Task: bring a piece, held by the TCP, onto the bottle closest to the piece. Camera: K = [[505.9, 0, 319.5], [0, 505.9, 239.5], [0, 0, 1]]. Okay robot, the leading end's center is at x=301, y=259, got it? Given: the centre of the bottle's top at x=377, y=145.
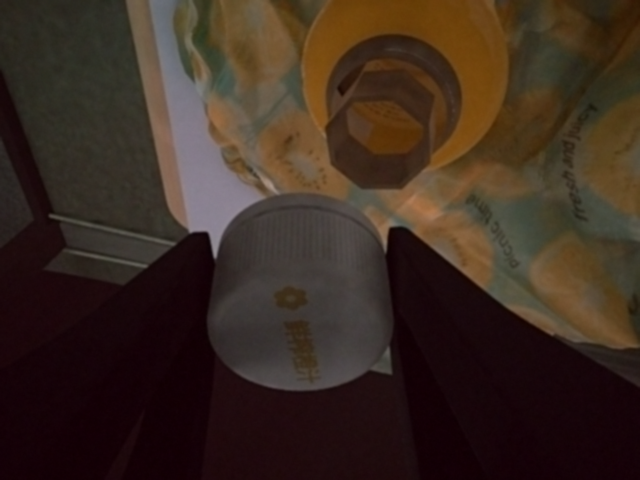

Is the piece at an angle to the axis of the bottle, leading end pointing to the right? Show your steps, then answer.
Leading end at x=301, y=259
10 mm back along its center line: x=301, y=298
If it were straight, that would be at x=286, y=295
The difference has a component of 15.1 px to the right
At about 5.77 px/mm, that's 15.1 / 5.77 = 2.6 mm
Its back end leans asin(2.6 / 10) = 15° that way, so its leading end points to the left
=> No

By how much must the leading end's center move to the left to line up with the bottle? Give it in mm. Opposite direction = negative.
-5.8

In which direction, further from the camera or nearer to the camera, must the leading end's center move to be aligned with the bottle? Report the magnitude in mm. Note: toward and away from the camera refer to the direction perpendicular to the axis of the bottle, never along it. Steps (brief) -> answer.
Leading end at x=301, y=259, bottle at x=377, y=145
Gap along the axis ≈ 36.6 mm
Pushed straight on, it lands at x=343, y=164
Its miss has a component of 30.1 px further from the camera
Scale that way ≈ 3.69 px/mm
Offset = 30.1 / 3.69 = 8.2 mm
=> Nearer, 8.2 mm

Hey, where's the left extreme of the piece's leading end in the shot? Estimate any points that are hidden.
x=219, y=242

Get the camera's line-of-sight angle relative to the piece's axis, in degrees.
42 deg

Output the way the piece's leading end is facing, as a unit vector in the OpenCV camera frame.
[-0.02, -0.64, 0.77]
